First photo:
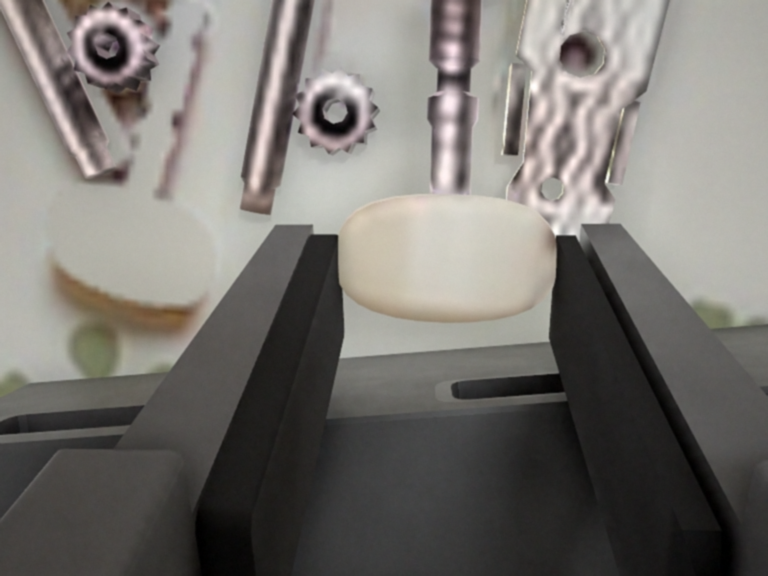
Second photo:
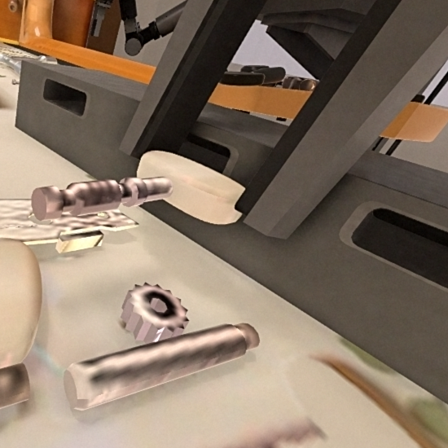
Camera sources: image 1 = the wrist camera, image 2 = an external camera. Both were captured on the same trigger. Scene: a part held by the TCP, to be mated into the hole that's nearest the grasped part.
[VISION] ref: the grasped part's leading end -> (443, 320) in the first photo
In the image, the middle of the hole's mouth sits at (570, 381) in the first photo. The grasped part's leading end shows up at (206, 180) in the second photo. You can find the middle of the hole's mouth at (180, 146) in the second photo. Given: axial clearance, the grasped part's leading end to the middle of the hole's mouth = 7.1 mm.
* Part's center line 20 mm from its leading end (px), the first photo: (449, 132)
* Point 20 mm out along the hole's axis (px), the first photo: (558, 190)
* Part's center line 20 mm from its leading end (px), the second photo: (143, 189)
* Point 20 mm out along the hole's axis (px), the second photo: (130, 151)
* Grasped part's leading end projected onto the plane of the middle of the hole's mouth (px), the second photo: (221, 177)
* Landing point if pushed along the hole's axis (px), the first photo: (449, 384)

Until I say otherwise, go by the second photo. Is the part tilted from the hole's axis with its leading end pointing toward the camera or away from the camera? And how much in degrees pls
5° toward

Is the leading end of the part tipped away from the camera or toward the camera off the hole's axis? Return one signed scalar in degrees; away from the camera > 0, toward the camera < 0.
-5

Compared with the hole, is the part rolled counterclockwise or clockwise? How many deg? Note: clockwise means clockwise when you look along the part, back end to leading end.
1° counterclockwise

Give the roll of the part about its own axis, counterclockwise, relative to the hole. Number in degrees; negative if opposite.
1

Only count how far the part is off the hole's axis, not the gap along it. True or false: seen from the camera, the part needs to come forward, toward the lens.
False

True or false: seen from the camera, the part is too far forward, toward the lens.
True

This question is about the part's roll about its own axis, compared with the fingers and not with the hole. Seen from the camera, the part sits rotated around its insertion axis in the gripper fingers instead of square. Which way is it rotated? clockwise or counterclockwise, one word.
counterclockwise

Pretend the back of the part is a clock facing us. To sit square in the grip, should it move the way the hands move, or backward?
It should move the way the hands move, 2°.
